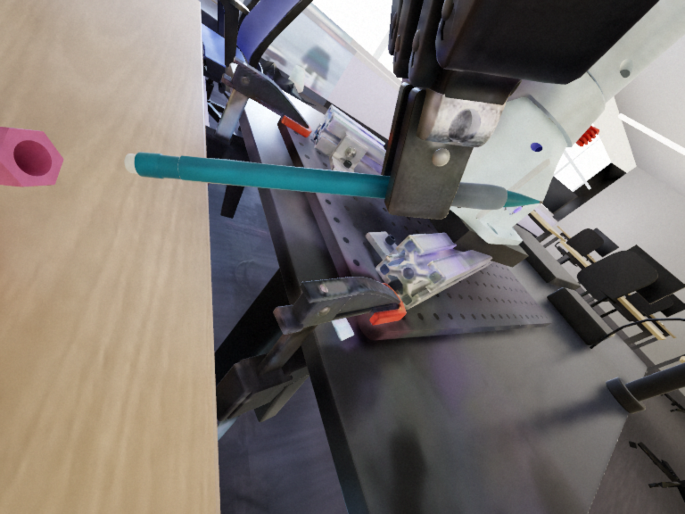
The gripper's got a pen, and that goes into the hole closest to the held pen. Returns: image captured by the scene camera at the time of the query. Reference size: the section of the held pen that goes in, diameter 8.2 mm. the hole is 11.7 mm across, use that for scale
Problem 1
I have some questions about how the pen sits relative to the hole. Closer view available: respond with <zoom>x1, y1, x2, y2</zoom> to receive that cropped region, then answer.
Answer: <zoom>0, 0, 320, 320</zoom>
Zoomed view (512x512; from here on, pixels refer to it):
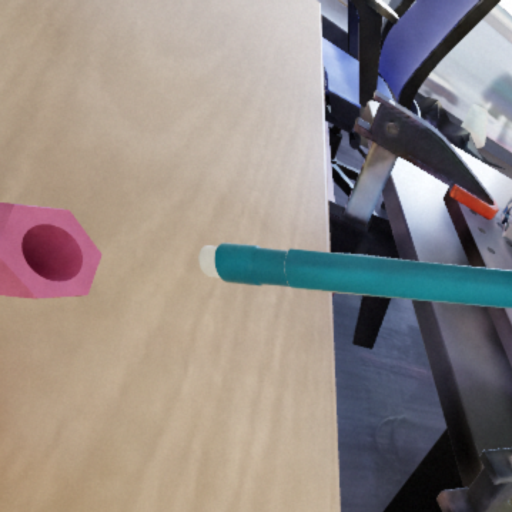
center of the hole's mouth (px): (54, 253)
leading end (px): (206, 261)
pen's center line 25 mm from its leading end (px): (331, 273)
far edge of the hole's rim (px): (82, 256)
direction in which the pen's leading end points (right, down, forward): [-0.99, -0.07, -0.11]
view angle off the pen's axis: 59°
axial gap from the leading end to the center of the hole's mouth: 34.1 mm
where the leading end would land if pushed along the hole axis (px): (51, 245)
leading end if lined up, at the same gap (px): (208, 268)
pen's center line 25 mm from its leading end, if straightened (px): (323, 272)
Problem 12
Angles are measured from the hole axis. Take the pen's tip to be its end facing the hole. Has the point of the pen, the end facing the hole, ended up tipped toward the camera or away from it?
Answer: Toward the camera
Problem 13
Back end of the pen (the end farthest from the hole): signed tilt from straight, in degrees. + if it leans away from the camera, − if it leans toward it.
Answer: 8°
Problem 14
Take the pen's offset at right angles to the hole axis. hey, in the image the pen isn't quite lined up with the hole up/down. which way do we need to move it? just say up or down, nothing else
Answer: down
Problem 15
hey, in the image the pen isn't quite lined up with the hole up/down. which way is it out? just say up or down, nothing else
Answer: up
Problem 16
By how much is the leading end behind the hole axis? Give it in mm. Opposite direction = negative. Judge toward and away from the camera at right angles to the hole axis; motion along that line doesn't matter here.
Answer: -0.3
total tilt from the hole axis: 8°
